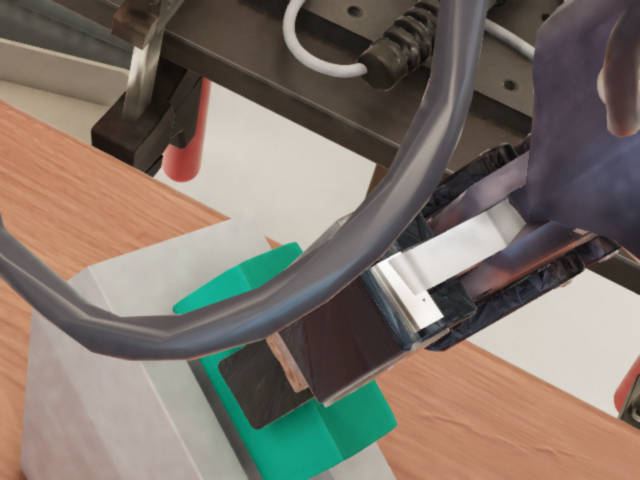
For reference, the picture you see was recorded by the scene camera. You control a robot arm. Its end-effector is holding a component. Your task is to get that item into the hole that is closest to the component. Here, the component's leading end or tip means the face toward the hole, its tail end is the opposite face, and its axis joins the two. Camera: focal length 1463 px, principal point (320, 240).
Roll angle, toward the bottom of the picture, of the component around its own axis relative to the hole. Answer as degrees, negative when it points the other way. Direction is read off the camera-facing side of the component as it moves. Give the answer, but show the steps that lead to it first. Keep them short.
Across its leading end, its midline runs from (200, 293) to (301, 478)
Matched to the hole, that would run from (201, 292) to (300, 479)
So it's rolled about 1° toward the bottom of the picture
Final answer: 1

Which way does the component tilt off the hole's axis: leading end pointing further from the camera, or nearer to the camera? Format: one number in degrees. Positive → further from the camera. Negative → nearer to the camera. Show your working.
If it were straight, the component would be seen about 49° from end-on
It's seen about 48° from end-on
Its tail end leans 49 - 48 = 1° nearer to the camera, so its leading end points further from the camera
Final answer: 1

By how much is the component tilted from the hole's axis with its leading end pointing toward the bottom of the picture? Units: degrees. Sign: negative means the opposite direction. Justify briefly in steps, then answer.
Leading end at (250, 385)
10 mm back along its center line: (273, 371)
If it were straight, that would be at (274, 371)
The difference has a component of 0.1 px toward the bottom of the picture
At about 3.6 px/mm, that's 0.1 / 3.6 = 0.0 mm
Its tail end leans asin(0.0 / 10) = 0° that way
Final answer: 0

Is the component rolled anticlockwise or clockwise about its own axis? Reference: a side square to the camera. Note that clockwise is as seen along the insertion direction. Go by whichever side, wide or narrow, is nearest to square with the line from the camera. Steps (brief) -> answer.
Across its leading end, its midline runs from (200, 293) to (301, 478)
Square to the camera, that would run from (198, 293) to (303, 477)
So it's rolled about 2° clockwise
Final answer: Clockwise

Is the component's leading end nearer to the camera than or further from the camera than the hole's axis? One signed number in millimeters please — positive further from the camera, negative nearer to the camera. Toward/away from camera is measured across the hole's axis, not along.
2.4

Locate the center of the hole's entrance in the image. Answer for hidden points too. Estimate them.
(252, 405)

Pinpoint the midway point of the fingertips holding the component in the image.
(275, 376)

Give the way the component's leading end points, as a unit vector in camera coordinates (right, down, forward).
[-0.67, 0.43, 0.60]

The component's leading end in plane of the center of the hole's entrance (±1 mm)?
Yes

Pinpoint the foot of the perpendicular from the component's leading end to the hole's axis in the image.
(255, 404)

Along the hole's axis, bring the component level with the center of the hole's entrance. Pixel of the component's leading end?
(248, 386)
